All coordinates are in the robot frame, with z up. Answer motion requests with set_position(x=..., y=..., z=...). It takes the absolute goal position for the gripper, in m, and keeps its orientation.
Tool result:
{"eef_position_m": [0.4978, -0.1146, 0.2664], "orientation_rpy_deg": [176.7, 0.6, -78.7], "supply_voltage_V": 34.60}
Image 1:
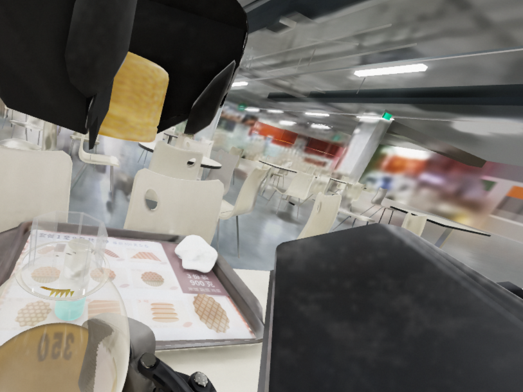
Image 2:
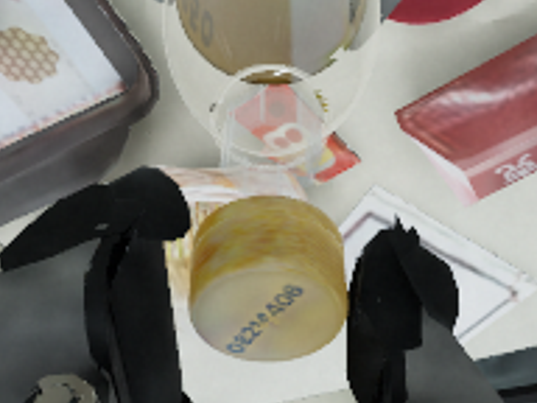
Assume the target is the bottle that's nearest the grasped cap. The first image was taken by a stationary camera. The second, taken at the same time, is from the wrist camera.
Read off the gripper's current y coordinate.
-0.1146 m
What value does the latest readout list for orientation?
[176.7, 0.6, -78.7]
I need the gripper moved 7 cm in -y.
set_position(x=0.4978, y=-0.1846, z=0.2664)
